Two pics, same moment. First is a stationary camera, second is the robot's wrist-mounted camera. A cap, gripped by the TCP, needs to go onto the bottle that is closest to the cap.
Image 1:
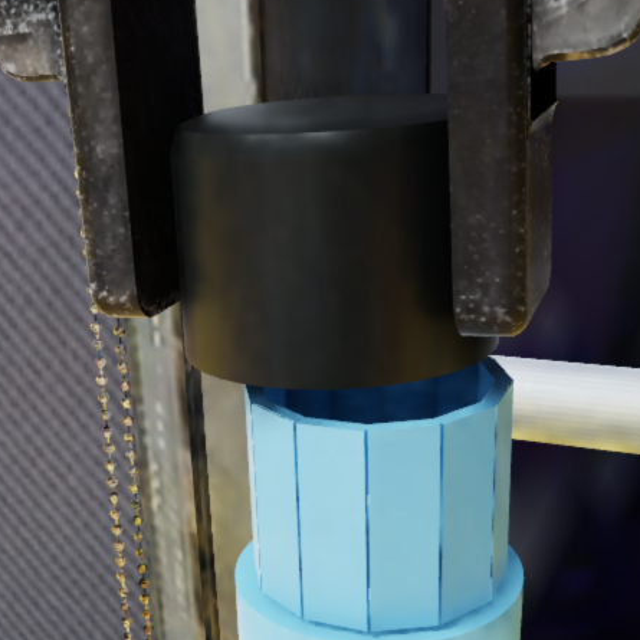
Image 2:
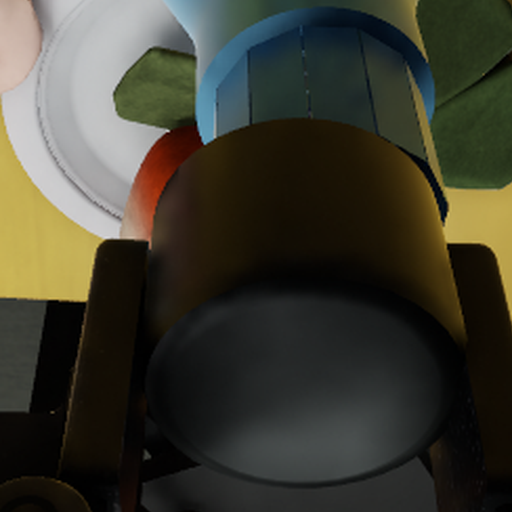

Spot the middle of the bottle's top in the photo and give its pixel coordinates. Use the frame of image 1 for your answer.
(375, 378)

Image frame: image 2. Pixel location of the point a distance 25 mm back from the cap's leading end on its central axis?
(299, 377)

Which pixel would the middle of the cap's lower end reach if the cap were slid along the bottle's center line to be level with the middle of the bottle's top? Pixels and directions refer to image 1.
(340, 371)

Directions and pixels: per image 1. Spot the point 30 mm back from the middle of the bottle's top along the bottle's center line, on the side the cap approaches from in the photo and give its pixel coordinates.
(372, 123)

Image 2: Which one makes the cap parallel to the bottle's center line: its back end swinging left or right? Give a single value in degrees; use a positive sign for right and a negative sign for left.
1

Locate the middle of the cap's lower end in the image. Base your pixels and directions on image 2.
(294, 235)

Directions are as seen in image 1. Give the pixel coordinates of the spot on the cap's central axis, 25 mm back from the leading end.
(331, 132)

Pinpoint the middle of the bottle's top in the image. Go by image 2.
(328, 224)

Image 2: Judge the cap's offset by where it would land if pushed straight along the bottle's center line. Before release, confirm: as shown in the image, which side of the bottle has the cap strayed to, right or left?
Left

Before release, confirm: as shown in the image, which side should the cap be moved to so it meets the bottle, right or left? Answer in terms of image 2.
Right

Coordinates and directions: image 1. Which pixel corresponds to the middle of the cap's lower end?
(339, 343)

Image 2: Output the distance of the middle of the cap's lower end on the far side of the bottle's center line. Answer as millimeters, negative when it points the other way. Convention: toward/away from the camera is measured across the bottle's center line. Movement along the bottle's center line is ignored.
-2

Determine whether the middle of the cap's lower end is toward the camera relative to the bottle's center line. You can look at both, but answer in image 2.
Yes

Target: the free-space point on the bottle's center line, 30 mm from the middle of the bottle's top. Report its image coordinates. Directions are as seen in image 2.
(349, 402)

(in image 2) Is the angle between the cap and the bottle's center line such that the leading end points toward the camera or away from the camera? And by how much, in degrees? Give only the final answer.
Away, 3°

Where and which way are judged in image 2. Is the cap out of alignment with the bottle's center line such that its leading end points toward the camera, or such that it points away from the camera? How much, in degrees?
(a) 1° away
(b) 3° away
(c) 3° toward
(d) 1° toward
b

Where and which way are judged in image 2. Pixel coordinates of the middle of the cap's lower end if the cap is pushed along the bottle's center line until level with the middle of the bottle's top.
(293, 216)
